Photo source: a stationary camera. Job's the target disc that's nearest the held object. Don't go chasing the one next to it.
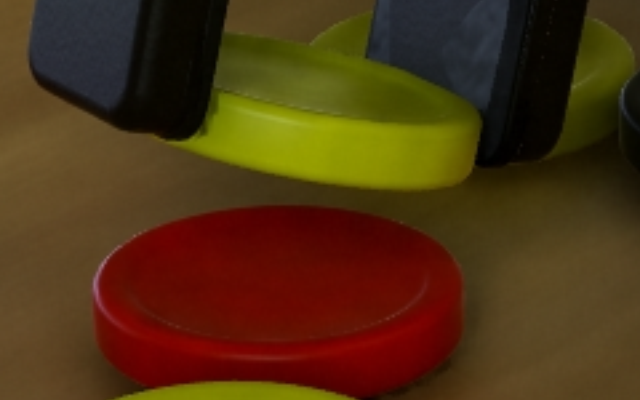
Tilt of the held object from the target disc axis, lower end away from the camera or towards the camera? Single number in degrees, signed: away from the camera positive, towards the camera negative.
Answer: -10
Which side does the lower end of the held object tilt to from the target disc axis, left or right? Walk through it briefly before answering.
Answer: Lower end at (285, 139)
10 mm back along its center line: (309, 25)
If it were straight, that would be at (282, 28)
The difference has a component of 26.6 px right
At about 11.96 px/mm, that's 26.6 / 11.96 = 2.2 mm
Its rear end leans asin(2.2 / 10) = 13° that way, so its lower end points left
Answer: left
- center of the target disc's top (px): (277, 273)
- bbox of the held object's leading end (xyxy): [100, 88, 470, 194]
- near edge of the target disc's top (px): (279, 351)
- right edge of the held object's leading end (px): (470, 175)
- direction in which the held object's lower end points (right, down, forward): [-0.18, 0.96, 0.22]
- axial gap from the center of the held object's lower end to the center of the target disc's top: 12.2 mm
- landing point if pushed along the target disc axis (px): (288, 272)
